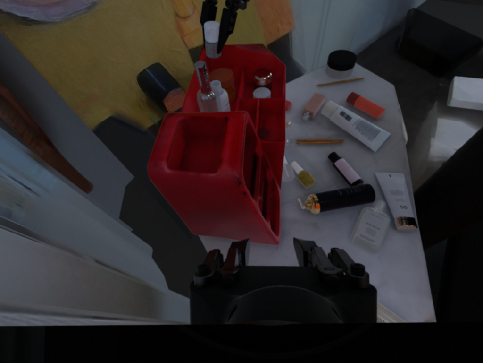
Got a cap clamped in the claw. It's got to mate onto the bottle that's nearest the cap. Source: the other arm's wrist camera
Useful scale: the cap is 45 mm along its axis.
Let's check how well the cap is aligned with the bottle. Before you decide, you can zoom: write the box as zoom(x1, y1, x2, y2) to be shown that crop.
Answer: zoom(170, 0, 270, 100)
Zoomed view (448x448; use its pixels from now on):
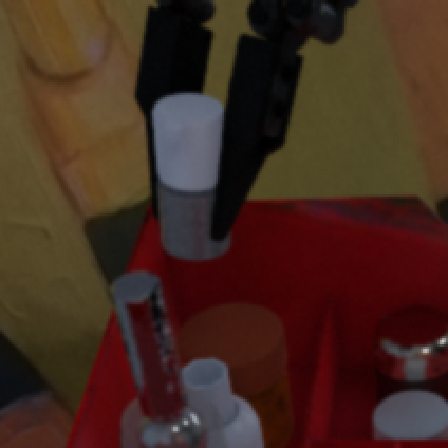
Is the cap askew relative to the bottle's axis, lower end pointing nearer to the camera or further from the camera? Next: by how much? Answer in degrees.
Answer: 1° nearer
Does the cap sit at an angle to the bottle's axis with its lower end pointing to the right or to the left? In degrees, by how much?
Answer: 8° left
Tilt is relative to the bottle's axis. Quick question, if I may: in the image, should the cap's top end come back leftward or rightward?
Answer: It should come back 8° leftward.
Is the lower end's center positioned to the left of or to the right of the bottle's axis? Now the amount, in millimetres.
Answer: 7.1 mm right
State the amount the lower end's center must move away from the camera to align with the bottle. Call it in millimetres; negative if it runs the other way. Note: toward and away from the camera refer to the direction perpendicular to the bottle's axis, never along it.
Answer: -0.3
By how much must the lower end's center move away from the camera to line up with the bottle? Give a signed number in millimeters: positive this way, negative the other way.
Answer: -0.3
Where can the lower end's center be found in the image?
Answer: (196, 244)
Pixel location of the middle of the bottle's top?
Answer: (203, 373)
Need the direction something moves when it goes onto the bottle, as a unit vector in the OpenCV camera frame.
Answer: [0.09, 0.53, 0.84]
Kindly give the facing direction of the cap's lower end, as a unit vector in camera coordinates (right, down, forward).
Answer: [-0.04, 0.58, 0.82]
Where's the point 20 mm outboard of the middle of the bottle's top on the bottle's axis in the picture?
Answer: (194, 328)
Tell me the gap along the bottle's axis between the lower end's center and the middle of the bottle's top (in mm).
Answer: 51.5
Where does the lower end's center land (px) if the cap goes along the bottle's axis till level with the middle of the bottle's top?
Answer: (220, 369)
